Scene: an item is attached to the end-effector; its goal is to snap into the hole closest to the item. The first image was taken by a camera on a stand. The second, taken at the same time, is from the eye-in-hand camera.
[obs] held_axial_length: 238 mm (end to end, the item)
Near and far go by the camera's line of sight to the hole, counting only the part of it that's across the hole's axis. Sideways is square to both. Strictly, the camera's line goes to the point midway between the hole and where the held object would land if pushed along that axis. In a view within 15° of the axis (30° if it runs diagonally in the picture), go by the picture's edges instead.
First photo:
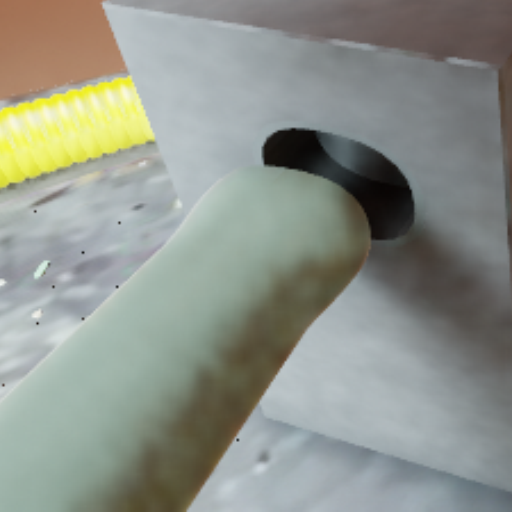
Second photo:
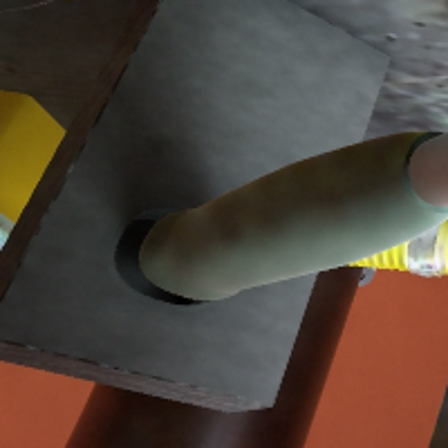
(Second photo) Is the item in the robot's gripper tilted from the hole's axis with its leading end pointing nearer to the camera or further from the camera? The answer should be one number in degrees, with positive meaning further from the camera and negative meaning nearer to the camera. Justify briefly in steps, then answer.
If it were straight, the item would be seen about 23° from end-on
It's seen about 17° from end-on
Its tail end leans 23 - 17 = 6° nearer to the camera, so its leading end points further from the camera
=> +6

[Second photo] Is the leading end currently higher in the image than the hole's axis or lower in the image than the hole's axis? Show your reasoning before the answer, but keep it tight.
Leading end at [194, 257], hole at [177, 256]
Gap along the axis ≈ 8.9 mm
Pushed straight in, it lands at [179, 262]
Its miss has a component of 6.0 px toward the bottom of the picture
Scale that way ≈ 3.88 px/mm
Offset = 6.0 / 3.88 = 1.5 mm
=> lower
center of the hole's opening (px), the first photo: [337, 186]
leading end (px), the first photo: [301, 213]
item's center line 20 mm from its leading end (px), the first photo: [224, 303]
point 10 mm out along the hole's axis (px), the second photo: [194, 250]
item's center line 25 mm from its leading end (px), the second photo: [228, 245]
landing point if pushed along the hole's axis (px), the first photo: [331, 179]

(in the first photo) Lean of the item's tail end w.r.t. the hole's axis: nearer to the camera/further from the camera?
nearer

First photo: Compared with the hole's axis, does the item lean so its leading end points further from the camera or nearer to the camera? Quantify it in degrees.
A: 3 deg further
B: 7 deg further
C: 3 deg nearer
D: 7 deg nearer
B
